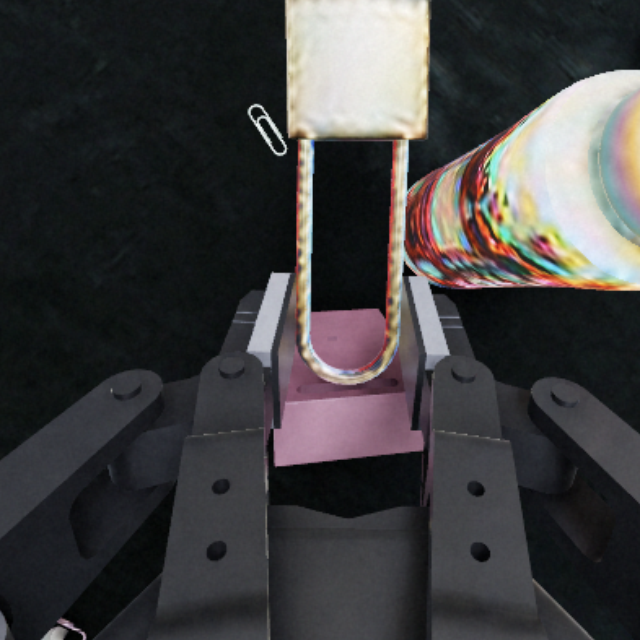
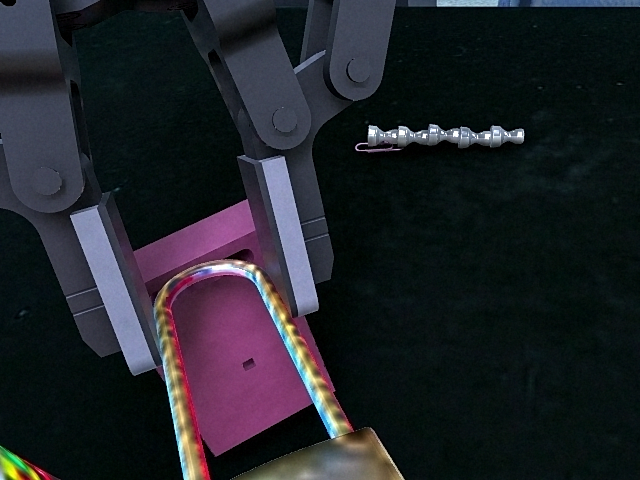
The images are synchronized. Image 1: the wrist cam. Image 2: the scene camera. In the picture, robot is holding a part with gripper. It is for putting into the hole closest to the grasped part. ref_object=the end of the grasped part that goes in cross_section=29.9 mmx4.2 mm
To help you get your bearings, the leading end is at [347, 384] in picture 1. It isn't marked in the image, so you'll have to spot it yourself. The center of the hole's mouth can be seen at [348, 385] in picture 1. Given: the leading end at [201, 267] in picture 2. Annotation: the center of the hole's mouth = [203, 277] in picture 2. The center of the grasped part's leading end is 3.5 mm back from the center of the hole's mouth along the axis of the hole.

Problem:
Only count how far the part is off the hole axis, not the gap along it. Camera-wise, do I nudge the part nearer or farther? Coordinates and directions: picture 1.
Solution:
farther
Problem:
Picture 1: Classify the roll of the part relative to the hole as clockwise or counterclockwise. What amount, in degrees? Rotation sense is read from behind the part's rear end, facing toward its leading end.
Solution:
clockwise, 10 deg
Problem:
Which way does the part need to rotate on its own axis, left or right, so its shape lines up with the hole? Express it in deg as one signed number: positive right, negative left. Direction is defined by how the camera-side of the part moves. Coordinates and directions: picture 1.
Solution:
10
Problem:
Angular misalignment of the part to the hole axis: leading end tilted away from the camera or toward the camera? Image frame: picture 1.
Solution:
toward
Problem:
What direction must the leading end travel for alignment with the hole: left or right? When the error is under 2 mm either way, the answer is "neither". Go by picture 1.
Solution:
neither
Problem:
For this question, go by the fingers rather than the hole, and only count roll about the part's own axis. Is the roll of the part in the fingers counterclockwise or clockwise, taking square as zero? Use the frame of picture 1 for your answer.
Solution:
clockwise
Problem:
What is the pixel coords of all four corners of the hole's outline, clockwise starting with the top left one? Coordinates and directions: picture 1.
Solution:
[295, 385], [395, 377], [400, 385], [296, 394]
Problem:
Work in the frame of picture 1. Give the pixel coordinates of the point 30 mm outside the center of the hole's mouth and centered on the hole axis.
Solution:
[348, 291]
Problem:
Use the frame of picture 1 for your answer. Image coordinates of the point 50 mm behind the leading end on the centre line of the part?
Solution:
[347, 213]
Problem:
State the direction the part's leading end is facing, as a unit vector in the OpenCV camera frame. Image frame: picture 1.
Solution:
[0.00, 0.99, 0.14]
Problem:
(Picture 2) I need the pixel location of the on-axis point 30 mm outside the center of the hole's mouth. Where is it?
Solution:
[228, 339]
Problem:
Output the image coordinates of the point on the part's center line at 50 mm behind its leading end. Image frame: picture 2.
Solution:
[255, 394]
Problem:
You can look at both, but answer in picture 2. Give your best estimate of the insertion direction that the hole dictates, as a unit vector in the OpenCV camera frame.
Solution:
[-0.38, -0.43, 0.82]
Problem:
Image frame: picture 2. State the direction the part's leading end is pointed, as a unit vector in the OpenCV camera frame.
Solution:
[-0.39, -0.46, 0.80]
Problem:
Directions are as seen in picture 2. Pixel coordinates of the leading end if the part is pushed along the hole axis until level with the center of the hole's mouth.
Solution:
[199, 261]
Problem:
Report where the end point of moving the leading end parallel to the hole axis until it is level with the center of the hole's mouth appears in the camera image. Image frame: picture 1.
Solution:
[347, 394]
